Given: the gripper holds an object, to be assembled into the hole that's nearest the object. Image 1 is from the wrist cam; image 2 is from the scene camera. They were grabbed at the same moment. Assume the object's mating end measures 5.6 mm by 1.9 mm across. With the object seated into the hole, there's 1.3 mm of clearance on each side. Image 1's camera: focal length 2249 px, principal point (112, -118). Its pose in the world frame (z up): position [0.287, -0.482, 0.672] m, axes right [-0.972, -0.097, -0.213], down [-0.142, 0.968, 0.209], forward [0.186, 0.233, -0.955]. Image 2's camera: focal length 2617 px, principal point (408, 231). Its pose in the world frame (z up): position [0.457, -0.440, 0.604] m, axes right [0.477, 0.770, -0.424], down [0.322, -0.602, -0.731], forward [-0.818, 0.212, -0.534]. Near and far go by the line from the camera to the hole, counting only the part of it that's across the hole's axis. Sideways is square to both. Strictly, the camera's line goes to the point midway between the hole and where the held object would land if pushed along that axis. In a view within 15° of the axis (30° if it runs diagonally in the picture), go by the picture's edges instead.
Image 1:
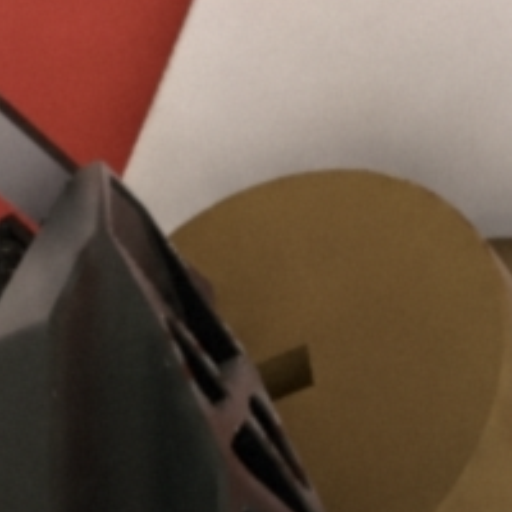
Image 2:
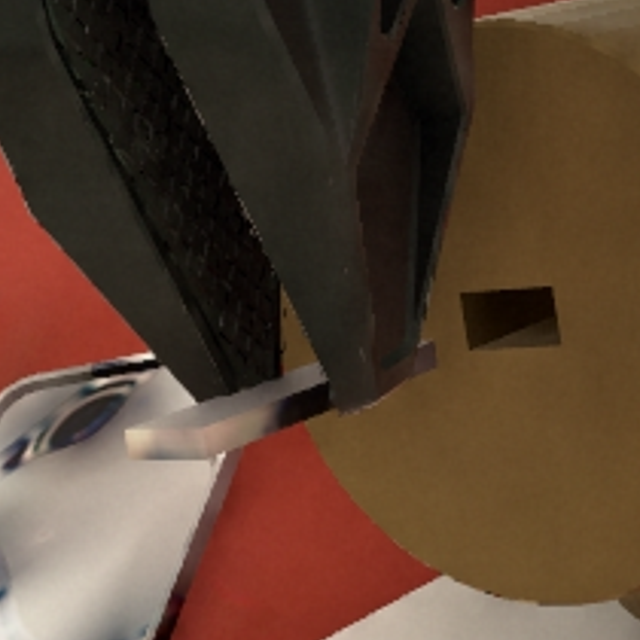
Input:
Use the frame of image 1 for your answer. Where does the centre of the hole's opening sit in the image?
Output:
(268, 381)
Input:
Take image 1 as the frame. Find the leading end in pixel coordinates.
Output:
(190, 304)
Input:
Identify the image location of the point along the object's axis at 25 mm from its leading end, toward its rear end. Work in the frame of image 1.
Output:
(13, 151)
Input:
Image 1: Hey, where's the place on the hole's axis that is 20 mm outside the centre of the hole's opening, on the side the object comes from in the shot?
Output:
(155, 258)
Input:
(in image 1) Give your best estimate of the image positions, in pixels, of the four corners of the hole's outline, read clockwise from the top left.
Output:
(224, 377), (306, 343), (314, 385), (230, 419)
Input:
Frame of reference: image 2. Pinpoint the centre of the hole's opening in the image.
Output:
(510, 318)
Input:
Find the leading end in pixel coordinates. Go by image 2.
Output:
(411, 351)
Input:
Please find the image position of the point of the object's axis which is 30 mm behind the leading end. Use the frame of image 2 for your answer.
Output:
(168, 441)
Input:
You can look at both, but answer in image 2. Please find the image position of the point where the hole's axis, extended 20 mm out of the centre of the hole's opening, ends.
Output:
(359, 378)
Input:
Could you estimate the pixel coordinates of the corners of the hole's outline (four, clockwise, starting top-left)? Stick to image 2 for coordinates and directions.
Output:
(459, 292), (552, 286), (561, 345), (468, 350)
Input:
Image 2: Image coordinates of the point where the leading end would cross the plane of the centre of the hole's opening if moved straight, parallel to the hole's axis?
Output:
(511, 311)
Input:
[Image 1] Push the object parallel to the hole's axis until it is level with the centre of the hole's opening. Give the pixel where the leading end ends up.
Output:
(267, 387)
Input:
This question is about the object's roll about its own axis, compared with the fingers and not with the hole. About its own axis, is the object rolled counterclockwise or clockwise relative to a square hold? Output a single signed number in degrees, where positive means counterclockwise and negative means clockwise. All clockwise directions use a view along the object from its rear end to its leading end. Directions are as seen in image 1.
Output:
-2
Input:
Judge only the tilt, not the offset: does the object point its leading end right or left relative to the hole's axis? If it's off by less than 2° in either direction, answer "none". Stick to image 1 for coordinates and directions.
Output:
Right
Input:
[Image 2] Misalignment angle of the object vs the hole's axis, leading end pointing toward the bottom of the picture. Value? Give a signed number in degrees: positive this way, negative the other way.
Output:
1
